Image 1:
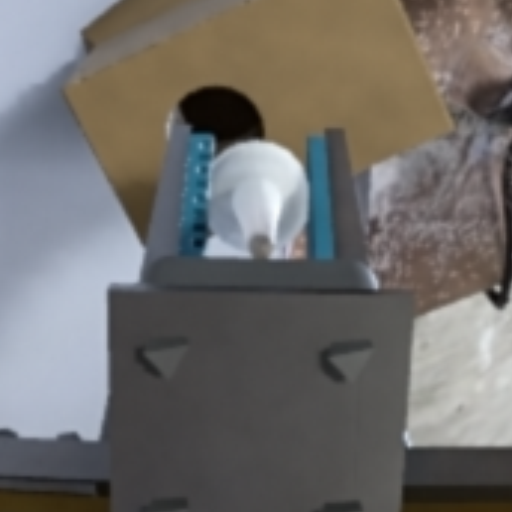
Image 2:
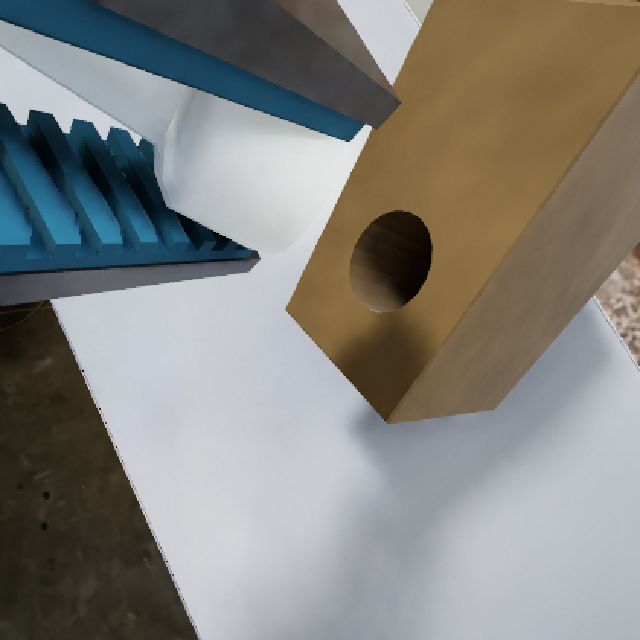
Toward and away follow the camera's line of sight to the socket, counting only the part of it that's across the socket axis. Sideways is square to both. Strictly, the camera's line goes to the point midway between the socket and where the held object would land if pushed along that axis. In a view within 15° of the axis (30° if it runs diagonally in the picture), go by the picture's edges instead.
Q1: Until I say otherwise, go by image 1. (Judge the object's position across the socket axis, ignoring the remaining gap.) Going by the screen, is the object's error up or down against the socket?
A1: The error is down on the screen.

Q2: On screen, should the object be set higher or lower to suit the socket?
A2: higher

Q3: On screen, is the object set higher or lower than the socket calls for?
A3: lower

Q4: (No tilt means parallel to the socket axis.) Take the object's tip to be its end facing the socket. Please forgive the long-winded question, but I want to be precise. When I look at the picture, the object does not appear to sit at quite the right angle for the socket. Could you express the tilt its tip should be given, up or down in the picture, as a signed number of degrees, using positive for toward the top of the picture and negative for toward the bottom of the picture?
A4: +12°

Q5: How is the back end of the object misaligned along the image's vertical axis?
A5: Tilted up

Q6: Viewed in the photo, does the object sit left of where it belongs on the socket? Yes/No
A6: No

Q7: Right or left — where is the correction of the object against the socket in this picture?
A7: Left

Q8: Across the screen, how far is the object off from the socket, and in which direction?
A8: 9 mm to the right
